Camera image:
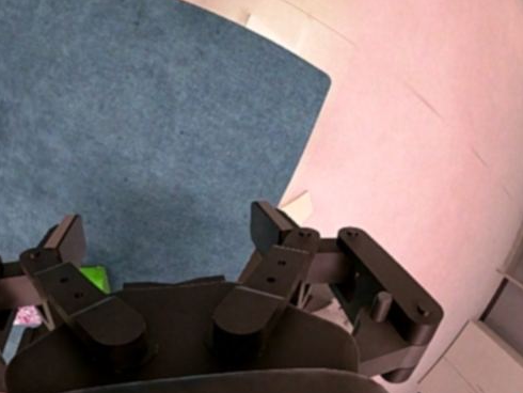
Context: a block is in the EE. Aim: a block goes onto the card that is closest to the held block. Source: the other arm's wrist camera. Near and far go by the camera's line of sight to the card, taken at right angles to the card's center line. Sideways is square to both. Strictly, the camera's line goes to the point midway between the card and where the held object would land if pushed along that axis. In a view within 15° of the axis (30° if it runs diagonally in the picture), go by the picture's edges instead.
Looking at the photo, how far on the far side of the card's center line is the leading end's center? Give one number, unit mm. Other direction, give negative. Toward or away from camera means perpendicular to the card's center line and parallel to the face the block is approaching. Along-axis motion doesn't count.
-19.1

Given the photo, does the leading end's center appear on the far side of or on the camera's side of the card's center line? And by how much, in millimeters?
Camera's side, 19.1 mm

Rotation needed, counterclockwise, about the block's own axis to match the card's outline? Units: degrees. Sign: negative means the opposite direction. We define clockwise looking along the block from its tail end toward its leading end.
-1

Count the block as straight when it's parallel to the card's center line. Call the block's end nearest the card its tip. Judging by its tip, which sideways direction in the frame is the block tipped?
Left

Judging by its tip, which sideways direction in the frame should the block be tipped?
Right

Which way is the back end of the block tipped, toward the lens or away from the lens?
Away from the lens

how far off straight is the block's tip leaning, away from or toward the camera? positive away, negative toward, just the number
-5°

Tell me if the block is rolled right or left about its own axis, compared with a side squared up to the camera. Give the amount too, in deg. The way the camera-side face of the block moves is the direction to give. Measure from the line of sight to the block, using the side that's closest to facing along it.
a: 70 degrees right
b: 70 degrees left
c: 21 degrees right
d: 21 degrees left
d
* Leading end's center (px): [85, 286]
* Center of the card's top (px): [89, 293]
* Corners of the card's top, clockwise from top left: [61, 267], [105, 266], [115, 317], [75, 317]
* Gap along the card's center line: 10.0 mm
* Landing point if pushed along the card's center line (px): [87, 281]
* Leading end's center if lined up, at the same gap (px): [87, 298]
